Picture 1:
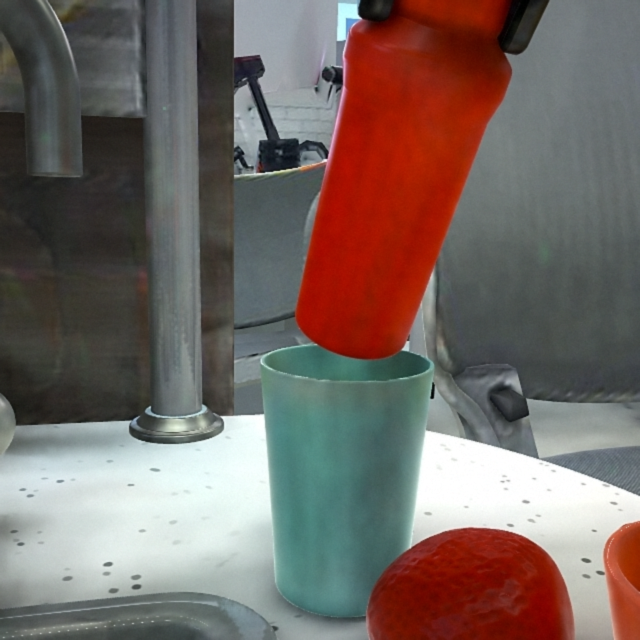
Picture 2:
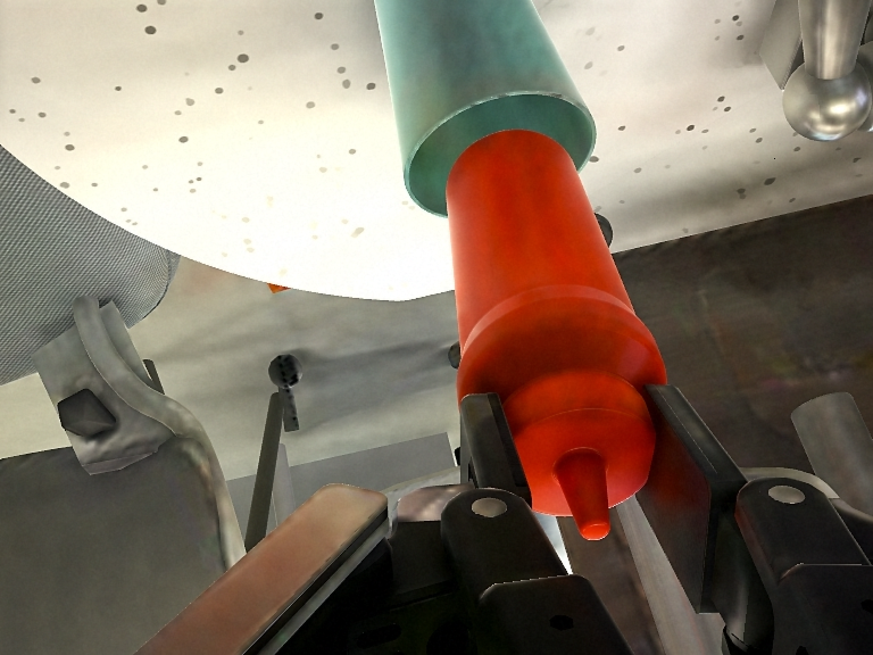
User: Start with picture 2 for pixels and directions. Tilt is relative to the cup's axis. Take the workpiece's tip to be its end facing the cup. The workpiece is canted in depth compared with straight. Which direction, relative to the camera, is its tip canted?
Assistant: Away from the camera

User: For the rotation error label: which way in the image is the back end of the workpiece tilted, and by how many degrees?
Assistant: Left, 2.4°

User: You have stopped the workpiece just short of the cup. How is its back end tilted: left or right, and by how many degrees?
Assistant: Left, 2.4°

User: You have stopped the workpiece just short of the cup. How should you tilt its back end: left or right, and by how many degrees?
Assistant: Right, 2.4°

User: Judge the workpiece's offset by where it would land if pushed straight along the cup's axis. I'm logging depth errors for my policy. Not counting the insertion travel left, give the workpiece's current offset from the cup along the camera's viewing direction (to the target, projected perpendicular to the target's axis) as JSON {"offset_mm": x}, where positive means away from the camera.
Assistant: {"offset_mm": -2.1}

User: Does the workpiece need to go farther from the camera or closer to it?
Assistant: Farther from the camera, by 2.1 mm.
